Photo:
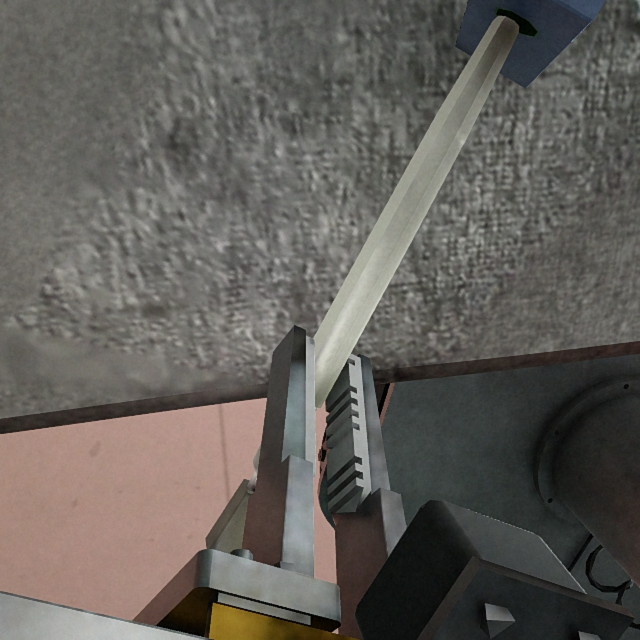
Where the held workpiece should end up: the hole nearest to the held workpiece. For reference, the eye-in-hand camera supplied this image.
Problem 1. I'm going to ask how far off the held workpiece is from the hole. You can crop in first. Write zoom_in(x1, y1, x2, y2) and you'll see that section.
zoom_in(410, 0, 570, 160)
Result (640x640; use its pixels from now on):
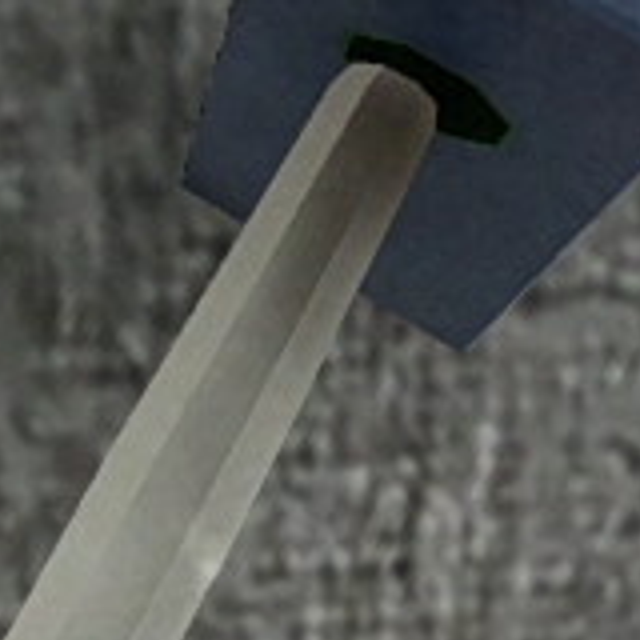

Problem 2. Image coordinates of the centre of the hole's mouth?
(425, 91)

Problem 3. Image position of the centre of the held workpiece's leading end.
(393, 89)

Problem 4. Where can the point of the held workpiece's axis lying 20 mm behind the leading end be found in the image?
(228, 392)

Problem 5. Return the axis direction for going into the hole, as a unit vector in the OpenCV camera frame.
[0.51, -0.84, -0.22]

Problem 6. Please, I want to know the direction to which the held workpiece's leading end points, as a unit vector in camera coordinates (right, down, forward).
[0.46, -0.87, -0.18]

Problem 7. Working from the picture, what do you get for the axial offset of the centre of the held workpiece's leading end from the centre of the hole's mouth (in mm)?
0.8

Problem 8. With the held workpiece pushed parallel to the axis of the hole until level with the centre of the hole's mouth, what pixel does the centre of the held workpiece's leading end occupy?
(400, 77)

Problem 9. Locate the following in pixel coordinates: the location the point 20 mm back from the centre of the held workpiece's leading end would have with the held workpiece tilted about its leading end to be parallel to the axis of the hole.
(212, 386)

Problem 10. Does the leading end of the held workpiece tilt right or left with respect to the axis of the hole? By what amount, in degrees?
3 deg left

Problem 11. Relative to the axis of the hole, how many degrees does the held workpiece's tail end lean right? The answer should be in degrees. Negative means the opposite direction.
3

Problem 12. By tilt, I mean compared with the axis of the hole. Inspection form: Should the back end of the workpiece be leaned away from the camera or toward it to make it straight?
The back end should be leaned 2° away from the camera.

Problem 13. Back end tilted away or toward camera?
toward

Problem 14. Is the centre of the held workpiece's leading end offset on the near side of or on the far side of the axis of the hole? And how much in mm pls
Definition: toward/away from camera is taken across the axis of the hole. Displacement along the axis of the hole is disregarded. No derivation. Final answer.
0.2 mm to the far side
